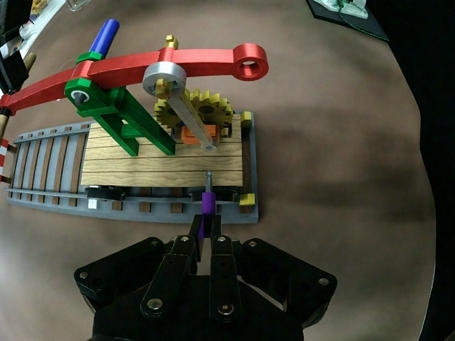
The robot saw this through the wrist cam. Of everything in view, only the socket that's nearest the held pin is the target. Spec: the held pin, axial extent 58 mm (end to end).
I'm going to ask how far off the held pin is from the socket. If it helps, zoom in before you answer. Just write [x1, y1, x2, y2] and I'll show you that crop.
[170, 130, 270, 230]
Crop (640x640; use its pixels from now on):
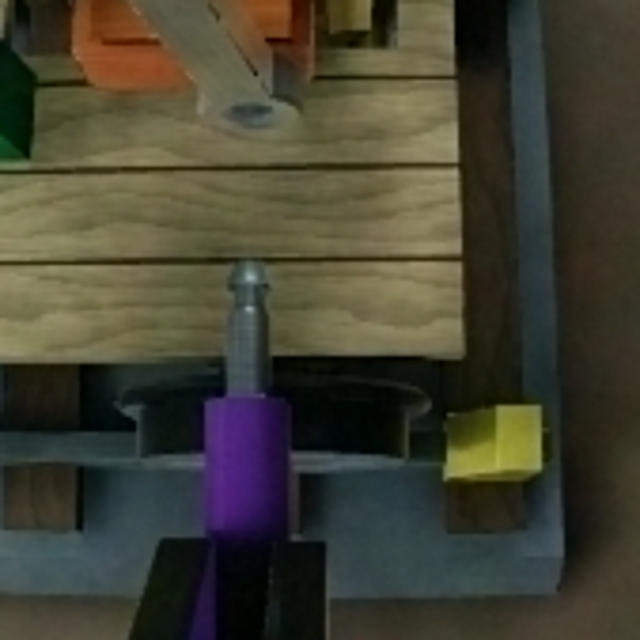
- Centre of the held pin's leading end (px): (249, 263)
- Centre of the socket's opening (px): (250, 113)
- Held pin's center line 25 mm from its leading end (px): (248, 442)
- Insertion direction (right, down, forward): [-0.01, -0.97, 0.22]
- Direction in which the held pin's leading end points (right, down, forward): [-0.02, -0.95, 0.31]
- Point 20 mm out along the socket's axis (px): (249, 252)
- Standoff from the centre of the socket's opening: 20.9 mm
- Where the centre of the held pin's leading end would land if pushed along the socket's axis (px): (251, 120)
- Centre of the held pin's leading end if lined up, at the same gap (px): (248, 258)
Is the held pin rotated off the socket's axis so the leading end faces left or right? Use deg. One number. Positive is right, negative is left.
0
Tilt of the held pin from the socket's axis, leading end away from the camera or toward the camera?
Away
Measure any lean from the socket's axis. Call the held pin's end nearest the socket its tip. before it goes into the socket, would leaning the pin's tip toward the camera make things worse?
no
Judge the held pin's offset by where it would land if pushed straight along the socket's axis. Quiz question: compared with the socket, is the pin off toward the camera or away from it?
Away from it
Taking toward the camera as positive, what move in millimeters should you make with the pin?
3.1 mm
